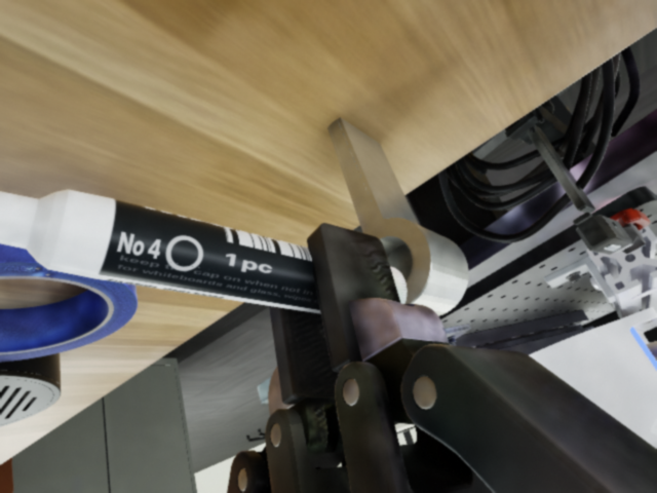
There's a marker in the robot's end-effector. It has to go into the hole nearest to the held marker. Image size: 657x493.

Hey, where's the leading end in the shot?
(386, 295)
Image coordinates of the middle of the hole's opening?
(387, 263)
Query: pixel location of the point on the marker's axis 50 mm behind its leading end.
(239, 265)
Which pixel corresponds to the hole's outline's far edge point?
(364, 259)
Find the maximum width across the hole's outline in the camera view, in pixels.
56 px
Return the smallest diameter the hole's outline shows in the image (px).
48 px
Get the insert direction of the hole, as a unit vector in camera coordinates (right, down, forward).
[0.62, 0.18, 0.76]
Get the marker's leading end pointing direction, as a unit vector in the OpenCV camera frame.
[0.80, 0.21, 0.56]
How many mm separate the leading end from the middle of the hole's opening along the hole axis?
14.6 mm
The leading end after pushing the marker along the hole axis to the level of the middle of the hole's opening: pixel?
(409, 299)
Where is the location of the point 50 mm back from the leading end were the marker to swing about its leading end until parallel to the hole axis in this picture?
(269, 274)
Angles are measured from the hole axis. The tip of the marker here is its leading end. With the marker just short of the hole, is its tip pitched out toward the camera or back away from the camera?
Out toward the camera
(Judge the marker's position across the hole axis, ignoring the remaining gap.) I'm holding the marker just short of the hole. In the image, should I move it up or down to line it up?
up
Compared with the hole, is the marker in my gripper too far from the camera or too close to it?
It's too close to the camera.
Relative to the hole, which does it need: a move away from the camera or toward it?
away
